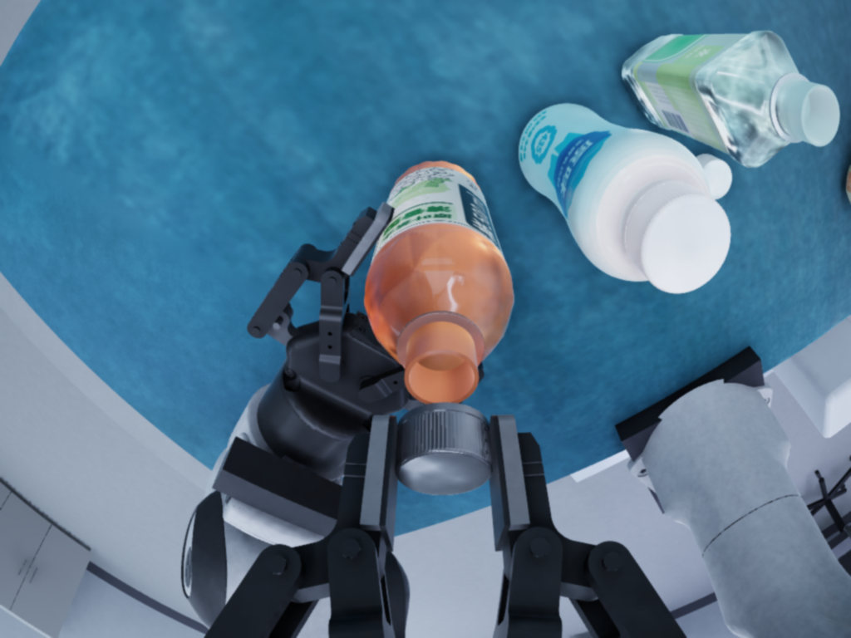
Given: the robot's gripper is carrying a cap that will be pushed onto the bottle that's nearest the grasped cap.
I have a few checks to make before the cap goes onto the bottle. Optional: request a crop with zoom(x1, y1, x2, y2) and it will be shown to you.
zoom(360, 300, 550, 490)
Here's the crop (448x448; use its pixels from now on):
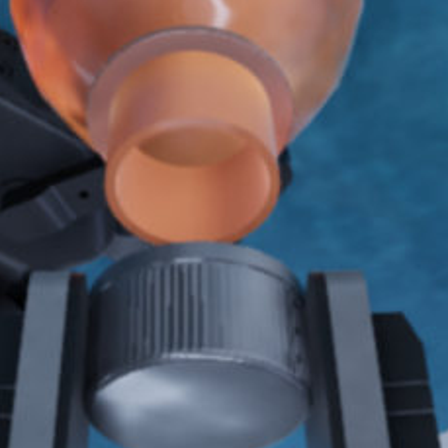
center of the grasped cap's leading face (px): (196,305)
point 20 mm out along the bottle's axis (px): (195,288)
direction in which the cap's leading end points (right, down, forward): [0.01, -0.66, 0.75]
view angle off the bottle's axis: 40.5°
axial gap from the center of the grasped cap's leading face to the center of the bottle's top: 14.4 mm
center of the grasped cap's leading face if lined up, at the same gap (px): (194,258)
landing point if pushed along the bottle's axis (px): (194,234)
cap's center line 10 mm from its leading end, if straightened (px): (198,360)
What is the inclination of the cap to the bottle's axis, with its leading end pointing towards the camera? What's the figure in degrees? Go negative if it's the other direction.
9.1
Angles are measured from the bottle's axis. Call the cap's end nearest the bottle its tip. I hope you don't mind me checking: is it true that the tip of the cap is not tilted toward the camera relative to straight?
No
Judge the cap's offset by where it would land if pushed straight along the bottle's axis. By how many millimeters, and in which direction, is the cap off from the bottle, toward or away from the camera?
9.3 mm away from the camera
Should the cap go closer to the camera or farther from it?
Closer
